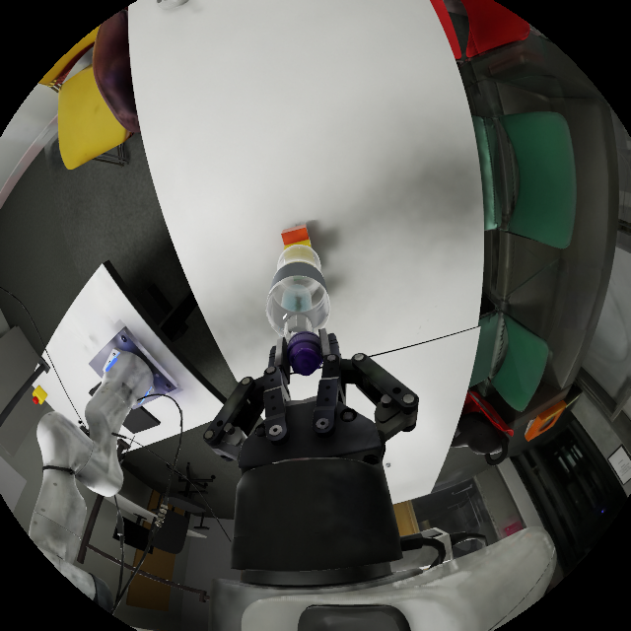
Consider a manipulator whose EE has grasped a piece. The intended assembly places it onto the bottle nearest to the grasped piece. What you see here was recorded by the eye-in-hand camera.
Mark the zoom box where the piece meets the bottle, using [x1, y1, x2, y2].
[250, 300, 350, 400]
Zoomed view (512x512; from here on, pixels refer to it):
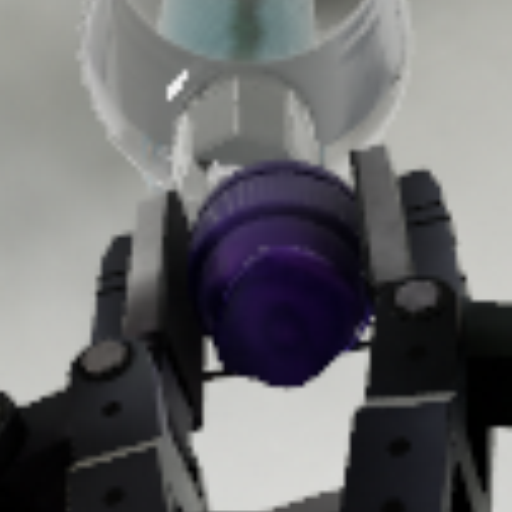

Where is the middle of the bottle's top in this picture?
(245, 194)

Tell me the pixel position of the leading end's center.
(285, 244)

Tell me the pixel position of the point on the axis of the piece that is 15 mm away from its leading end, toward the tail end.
(283, 285)

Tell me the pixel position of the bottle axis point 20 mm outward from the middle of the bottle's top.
(244, 261)

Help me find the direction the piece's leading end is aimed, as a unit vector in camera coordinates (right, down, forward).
[-0.01, -0.32, 0.95]

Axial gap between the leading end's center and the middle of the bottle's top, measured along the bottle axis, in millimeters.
13.1 mm

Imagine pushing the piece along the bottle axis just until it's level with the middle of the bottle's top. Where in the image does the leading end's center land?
(283, 202)

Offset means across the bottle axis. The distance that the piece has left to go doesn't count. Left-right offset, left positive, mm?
-6.9 mm

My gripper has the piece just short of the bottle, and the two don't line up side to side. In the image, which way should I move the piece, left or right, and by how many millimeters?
Left, 6.9 mm

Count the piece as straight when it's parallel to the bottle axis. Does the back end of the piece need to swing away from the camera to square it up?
Yes
